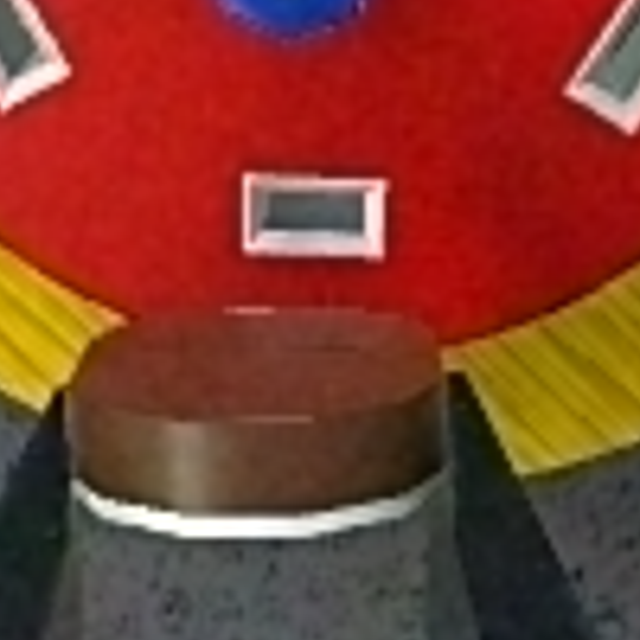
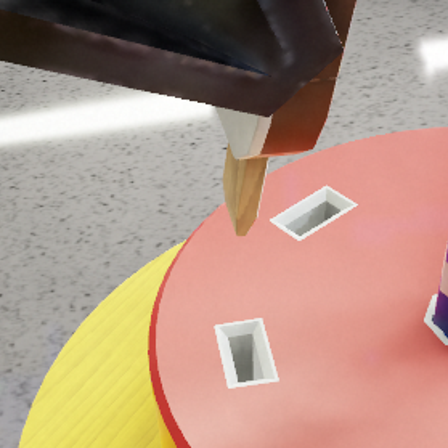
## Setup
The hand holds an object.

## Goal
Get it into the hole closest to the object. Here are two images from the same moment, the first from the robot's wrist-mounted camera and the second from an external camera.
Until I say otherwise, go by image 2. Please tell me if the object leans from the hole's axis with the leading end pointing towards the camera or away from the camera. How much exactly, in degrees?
0°
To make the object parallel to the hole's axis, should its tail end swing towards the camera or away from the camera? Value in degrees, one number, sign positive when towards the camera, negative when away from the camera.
0
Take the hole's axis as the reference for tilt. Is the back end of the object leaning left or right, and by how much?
Right, 9°
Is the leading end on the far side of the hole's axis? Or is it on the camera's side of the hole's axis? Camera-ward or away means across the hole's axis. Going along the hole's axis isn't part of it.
far side
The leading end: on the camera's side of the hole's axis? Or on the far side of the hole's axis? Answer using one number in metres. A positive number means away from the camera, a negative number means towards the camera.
0.002
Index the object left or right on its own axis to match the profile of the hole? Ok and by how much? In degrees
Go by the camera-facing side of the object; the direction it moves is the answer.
left, 3°
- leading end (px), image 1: [275, 316]
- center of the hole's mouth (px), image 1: [313, 216]
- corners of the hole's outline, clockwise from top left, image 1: [254, 186], [374, 190], [371, 246], [253, 242]
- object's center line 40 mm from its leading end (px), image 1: [255, 441]
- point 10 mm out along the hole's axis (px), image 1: [308, 249]
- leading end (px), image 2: [235, 220]
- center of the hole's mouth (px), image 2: [245, 352]
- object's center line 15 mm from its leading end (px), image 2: [251, 130]
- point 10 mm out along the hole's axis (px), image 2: [244, 310]
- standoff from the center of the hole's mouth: 0.027 m
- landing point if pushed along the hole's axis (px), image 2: [239, 343]
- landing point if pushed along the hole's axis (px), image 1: [292, 221]
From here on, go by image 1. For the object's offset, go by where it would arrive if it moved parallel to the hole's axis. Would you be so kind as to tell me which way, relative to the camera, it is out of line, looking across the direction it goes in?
Away from the camera
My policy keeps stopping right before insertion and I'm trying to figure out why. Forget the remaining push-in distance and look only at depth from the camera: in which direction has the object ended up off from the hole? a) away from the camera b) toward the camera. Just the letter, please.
a
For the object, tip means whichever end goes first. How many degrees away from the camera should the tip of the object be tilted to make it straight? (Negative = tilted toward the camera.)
-9°
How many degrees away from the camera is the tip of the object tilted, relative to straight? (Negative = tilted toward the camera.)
9°
